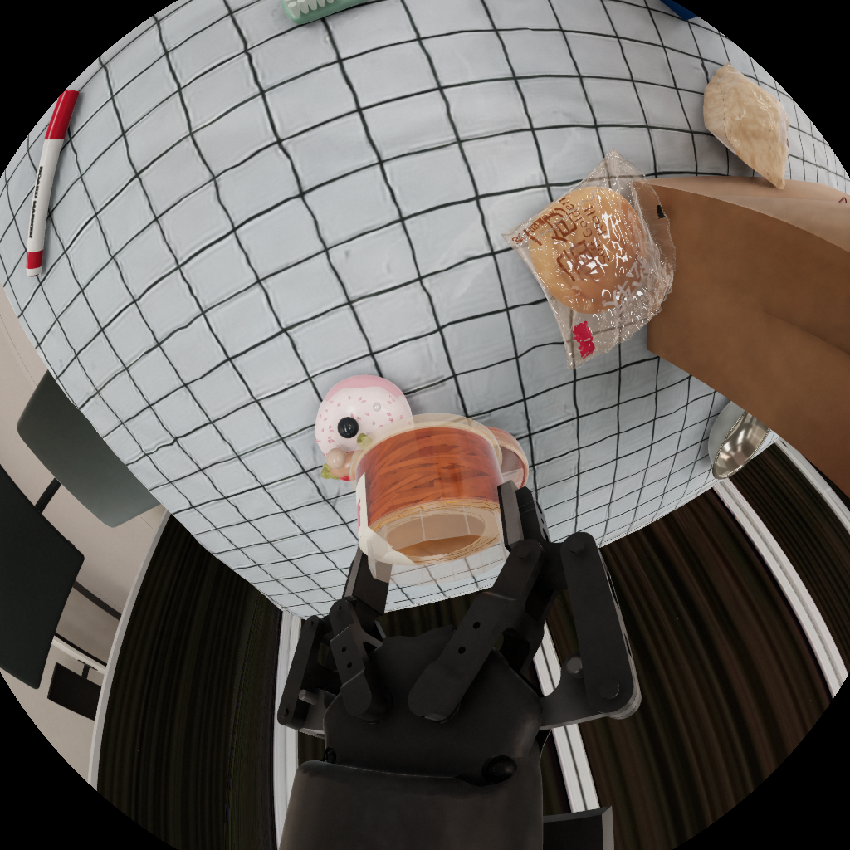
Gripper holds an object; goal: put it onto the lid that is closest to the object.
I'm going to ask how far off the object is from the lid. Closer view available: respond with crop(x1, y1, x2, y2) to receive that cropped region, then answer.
crop(180, 250, 600, 670)
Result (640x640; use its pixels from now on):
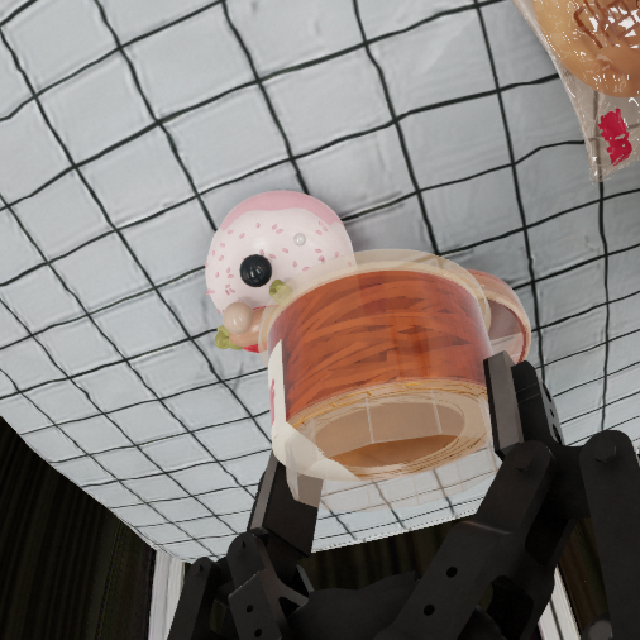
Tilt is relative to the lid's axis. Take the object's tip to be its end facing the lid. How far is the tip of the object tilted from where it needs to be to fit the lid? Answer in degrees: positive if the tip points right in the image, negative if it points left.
+2°
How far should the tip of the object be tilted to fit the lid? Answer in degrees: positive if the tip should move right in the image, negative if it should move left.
-2°
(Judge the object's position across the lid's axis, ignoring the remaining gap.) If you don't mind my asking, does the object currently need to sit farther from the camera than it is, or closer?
farther
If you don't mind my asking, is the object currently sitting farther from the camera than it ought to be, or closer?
closer
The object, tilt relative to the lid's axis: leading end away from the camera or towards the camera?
Towards
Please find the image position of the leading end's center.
[374, 327]
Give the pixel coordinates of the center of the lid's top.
[451, 359]
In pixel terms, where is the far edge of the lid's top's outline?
[460, 409]
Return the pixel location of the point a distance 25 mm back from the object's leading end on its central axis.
[384, 386]
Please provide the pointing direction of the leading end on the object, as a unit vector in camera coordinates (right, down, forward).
[-0.13, -0.73, 0.67]
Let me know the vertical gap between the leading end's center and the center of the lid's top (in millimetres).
10.7
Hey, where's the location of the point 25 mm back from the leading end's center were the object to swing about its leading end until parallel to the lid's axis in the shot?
[383, 378]
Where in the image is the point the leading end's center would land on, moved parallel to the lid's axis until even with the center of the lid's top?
[370, 308]
